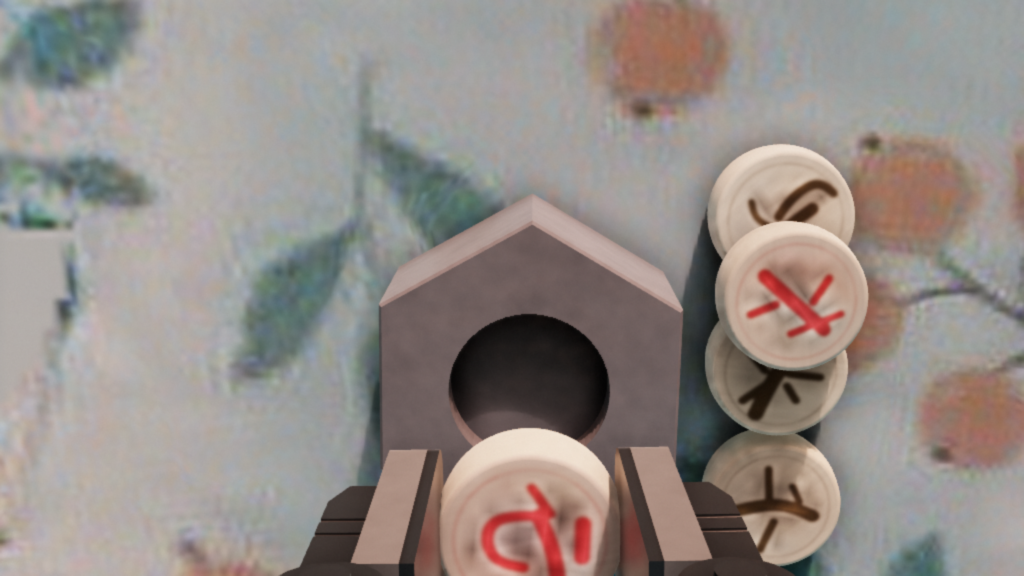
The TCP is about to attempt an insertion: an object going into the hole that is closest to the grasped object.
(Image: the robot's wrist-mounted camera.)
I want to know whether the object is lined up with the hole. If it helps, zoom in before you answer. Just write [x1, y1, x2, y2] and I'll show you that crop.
[320, 166, 730, 576]
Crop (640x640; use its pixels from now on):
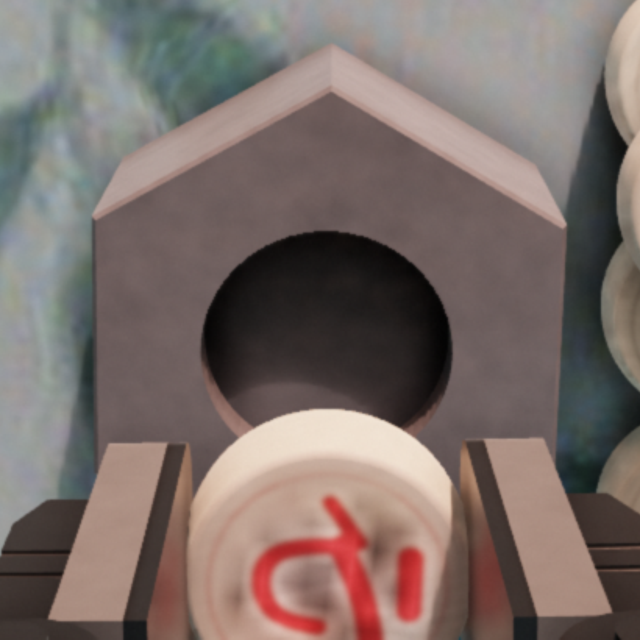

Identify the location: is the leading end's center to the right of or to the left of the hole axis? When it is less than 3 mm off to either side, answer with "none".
none

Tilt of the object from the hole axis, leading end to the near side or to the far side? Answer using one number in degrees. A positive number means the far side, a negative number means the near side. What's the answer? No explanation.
0

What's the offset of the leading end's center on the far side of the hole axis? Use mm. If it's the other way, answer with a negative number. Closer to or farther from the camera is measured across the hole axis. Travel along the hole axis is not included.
7
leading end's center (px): (326, 536)
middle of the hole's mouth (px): (326, 353)
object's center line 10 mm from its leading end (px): (327, 586)
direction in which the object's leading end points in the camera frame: [0.01, -0.23, 0.97]
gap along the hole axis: 30 mm
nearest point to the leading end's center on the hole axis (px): (325, 459)
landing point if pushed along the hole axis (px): (327, 419)
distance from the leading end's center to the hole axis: 7 mm
